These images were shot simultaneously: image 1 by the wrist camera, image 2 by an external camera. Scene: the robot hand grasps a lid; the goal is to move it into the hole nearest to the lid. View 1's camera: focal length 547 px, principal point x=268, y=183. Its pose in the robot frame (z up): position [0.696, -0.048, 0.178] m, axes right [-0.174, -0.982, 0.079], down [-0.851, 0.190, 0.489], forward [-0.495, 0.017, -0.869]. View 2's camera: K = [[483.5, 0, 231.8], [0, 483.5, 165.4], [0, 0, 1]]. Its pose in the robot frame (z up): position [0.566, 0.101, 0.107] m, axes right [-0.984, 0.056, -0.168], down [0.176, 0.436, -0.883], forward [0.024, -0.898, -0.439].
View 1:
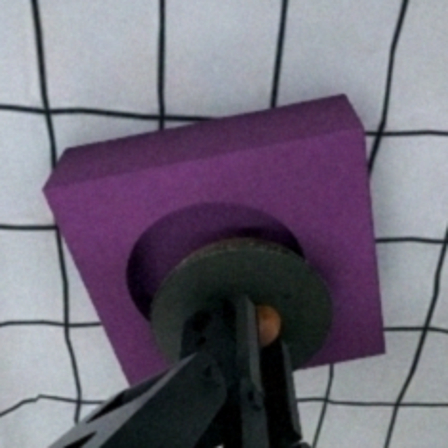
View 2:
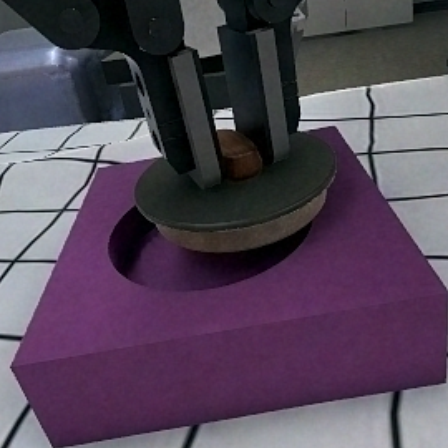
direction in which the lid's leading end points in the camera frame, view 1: [-0.08, -0.48, 0.87]
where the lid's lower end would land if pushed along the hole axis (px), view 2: x=240, y=204
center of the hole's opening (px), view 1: x=218, y=279
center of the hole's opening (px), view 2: x=209, y=220
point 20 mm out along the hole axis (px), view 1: x=217, y=320
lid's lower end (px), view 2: x=239, y=201
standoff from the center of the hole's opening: 1.1 mm
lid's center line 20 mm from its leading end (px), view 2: x=228, y=142
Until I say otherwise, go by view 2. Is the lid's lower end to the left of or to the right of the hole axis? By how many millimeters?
right, 10.1 mm
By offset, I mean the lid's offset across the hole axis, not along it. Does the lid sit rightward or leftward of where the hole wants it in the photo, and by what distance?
Rightward, 10.1 mm
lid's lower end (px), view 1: x=241, y=299
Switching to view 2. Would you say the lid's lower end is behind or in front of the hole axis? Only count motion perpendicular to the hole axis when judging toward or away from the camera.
behind
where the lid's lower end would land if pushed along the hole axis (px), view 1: x=241, y=297
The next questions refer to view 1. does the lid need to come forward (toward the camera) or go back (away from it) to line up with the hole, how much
forward, 8.4 mm
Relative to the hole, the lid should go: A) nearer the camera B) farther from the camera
A
